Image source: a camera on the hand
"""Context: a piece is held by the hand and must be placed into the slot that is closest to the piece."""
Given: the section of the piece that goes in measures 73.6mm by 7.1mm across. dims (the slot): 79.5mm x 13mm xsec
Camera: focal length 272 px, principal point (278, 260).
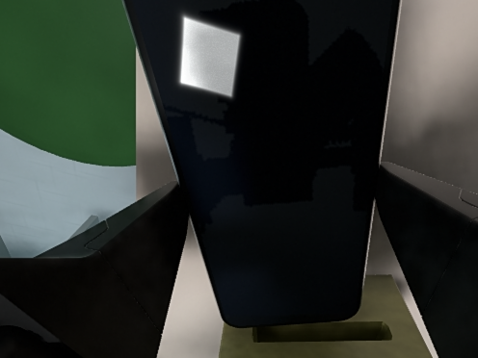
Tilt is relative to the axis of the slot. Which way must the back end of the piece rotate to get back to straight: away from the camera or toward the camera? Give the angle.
Toward the camera, 3°

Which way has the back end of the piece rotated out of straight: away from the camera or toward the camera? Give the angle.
Away from the camera, 3°

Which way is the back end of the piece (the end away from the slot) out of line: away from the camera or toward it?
Away from the camera

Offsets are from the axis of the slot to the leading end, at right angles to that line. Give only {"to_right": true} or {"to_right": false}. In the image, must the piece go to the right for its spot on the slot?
{"to_right": true}

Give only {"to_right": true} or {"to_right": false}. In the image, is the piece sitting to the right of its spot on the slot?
{"to_right": false}

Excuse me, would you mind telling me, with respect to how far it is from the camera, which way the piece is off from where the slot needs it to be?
Too near the camera

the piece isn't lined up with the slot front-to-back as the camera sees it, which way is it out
forward, toward the camera

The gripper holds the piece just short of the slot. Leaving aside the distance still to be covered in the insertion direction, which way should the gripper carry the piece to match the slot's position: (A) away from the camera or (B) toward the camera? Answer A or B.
A

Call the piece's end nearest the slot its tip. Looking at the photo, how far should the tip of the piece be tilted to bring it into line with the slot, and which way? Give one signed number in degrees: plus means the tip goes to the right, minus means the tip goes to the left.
-6°
